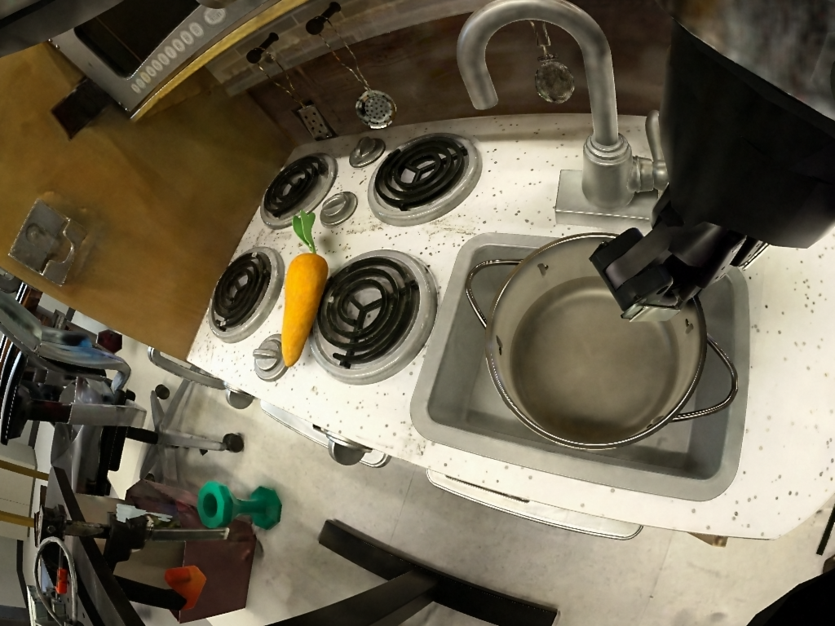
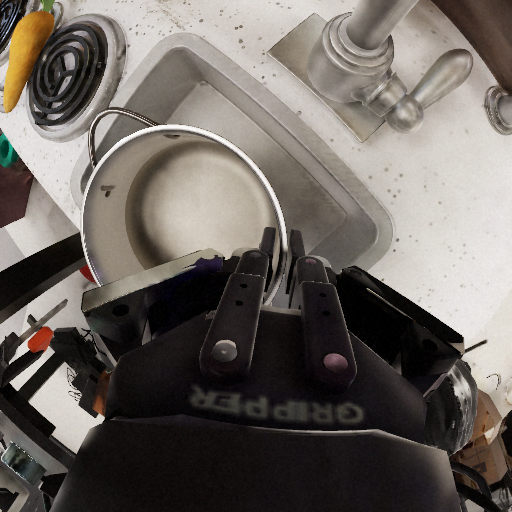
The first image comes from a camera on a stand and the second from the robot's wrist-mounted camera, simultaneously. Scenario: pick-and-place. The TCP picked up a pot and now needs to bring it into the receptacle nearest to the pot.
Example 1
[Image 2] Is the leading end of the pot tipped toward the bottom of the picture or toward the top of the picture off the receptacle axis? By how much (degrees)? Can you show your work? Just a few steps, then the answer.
Leading end at [201, 220]
50 mm back along its center line: [174, 239]
If it were straight, that would be at [175, 240]
The difference has a component of 0.8 px toward the top of the picture
At about 1.65 px/mm, that's 0.8 / 1.65 = 0.5 mm
Its tail end leans asin(0.5 / 50) = 1° that way, so its leading end points toward the bottom of the picture
So: down, 1°
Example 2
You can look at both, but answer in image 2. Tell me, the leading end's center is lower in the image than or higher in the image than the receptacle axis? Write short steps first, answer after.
Leading end at [201, 220], receptacle at [210, 203]
Gap along the axis ≈ 7.8 mm
Pushed straight in, it lands at [204, 217]
Its miss has a component of 14.8 px toward the bottom of the picture
Scale that way ≈ 1.27 px/mm
Offset = 14.8 / 1.27 = 11.7 mm
So: lower
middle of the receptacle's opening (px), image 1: [590, 347]
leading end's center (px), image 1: [594, 361]
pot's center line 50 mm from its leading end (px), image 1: [595, 336]
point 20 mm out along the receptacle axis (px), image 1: [591, 338]
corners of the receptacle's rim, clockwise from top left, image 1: [475, 243], [733, 272], [718, 482], [422, 418]
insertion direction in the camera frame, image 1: [0.40, 0.40, 0.82]
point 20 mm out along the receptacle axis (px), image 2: [202, 207]
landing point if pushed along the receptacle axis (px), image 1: [593, 364]
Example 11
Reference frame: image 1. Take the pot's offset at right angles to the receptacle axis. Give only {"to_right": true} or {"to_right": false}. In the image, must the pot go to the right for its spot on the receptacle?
{"to_right": false}
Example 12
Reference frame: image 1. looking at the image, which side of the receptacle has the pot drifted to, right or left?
right
